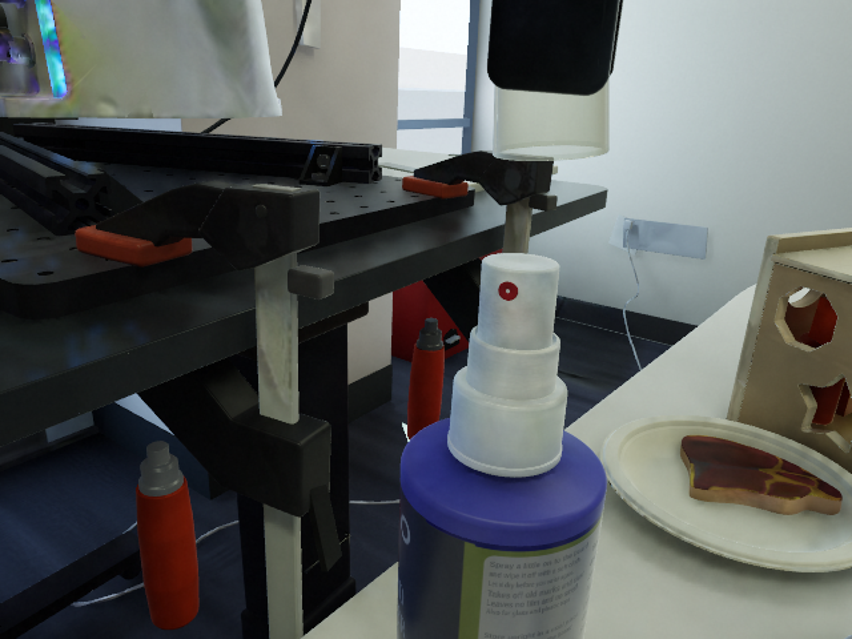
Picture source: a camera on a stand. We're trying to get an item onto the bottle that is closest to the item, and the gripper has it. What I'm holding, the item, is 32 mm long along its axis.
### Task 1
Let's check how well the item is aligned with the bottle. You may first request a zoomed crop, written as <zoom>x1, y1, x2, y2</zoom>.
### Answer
<zoom>420, 20, 690, 290</zoom>
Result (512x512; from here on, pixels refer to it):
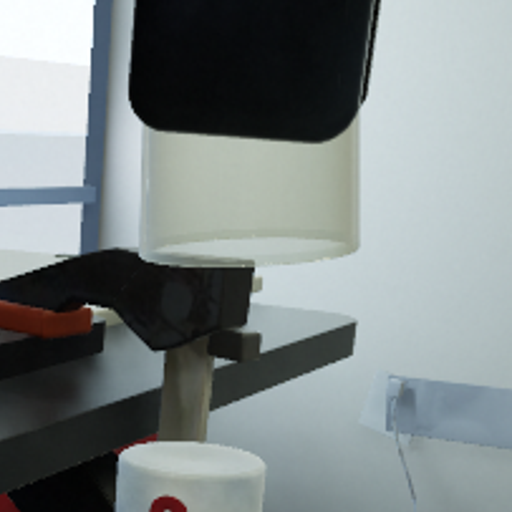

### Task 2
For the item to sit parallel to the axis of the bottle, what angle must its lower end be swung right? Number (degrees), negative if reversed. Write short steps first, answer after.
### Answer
Lower end at [247, 251]
10 mm back along its center line: [248, 158]
If it were straight, that would be at [256, 158]
The difference has a component of 8.3 px left
At about 9.21 px/mm, that's 8.3 / 9.21 = 0.9 mm
Its back end leans asin(0.9 / 10) = 5° that way, so its lower end points right
Answer: -5

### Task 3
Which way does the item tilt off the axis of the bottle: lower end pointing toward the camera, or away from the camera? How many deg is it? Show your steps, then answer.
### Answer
If it were straight, the item would be seen about 85° from end-on
It's seen about 83° from end-on
Its back end leans 85 - 83 = 2° toward the camera, so its lower end points away from the camera
Answer: away, 2 degrees

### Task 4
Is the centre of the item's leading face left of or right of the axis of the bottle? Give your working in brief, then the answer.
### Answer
Lower end at [247, 251], bottle at [192, 456]
Gap along the axis ≈ 23.4 mm
Pushed straight on, it lands at [226, 452]
Its miss has a component of 34.0 px right
Scale that way ≈ 8.53 px/mm
Offset = 34.0 / 8.53 = 4.0 mm
Answer: right

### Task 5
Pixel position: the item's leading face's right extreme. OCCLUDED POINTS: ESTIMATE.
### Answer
[359, 247]

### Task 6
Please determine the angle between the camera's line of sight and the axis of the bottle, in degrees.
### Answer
76 degrees

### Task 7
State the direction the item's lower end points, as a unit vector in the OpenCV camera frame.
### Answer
[0.06, 0.93, 0.37]

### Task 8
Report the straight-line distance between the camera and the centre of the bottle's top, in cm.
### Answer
14.5 cm

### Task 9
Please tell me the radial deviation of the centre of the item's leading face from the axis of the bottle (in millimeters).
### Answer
5.1 mm
